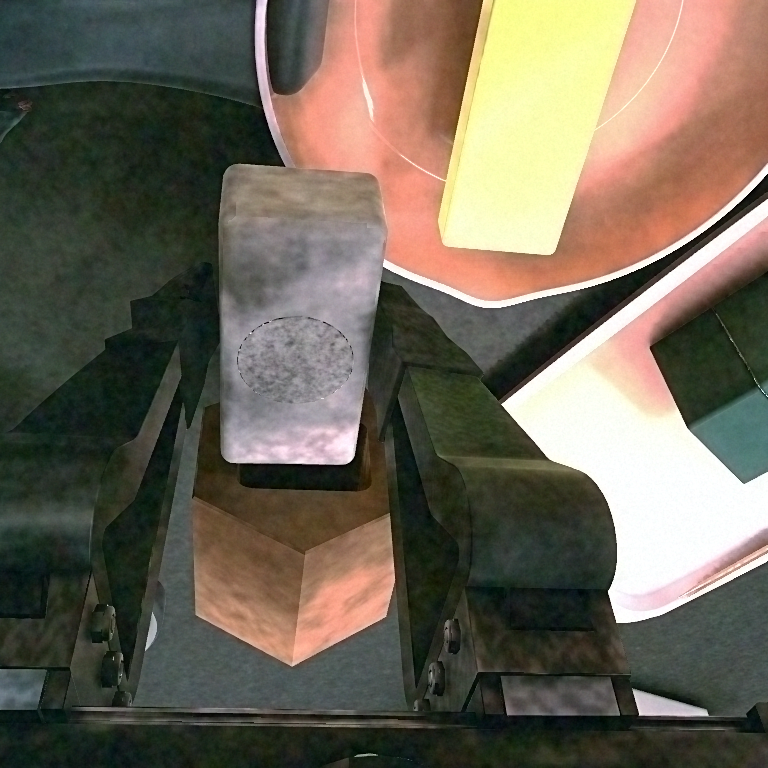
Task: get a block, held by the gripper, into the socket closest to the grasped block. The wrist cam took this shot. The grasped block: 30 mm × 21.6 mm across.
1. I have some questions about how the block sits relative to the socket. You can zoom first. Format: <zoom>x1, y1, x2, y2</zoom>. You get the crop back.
<zoom>0, 100, 460, 560</zoom>
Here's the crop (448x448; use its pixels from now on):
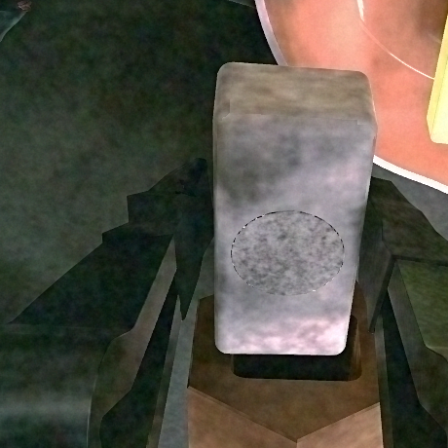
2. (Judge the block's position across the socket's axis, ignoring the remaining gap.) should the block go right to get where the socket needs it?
yes
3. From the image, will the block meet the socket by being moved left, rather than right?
No
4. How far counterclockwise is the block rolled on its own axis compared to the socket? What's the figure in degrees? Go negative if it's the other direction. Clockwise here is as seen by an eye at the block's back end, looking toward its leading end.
1
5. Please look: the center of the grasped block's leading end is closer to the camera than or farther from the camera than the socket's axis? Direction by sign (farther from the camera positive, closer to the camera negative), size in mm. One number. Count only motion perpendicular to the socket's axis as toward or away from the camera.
1.6
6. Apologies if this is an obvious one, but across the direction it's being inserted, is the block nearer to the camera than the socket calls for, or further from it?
further
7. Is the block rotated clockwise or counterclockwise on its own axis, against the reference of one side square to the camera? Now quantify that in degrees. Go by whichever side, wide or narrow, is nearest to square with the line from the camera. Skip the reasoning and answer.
Counterclockwise, 3°
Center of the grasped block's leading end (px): (280, 326)
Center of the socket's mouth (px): (296, 344)
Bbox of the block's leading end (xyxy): [216, 294, 343, 359]
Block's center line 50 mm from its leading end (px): (292, 151)
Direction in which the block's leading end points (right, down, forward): [-0.12, 0.73, 0.67]
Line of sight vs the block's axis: 44°
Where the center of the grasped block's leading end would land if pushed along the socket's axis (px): (279, 337)
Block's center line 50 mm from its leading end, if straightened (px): (294, 151)
